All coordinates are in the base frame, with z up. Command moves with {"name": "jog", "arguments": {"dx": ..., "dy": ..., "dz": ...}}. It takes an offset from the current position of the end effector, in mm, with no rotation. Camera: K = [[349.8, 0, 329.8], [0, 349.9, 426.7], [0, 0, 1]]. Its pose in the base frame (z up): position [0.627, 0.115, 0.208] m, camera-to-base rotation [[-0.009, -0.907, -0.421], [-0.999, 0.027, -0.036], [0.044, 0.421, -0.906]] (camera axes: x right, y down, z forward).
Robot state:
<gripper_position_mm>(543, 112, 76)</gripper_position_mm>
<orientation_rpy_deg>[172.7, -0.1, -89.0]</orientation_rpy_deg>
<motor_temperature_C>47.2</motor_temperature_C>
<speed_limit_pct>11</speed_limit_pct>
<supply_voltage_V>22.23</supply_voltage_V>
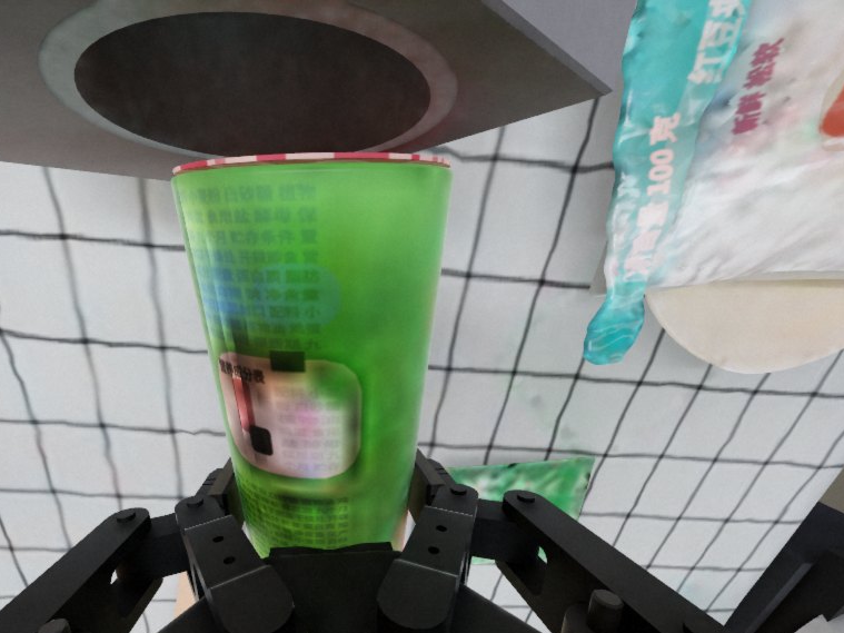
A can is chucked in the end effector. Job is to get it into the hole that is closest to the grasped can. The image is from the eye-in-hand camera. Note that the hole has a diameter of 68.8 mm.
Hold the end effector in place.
{"name": "jog", "arguments": {"dx": 0, "dy": 0, "dz": 0}}
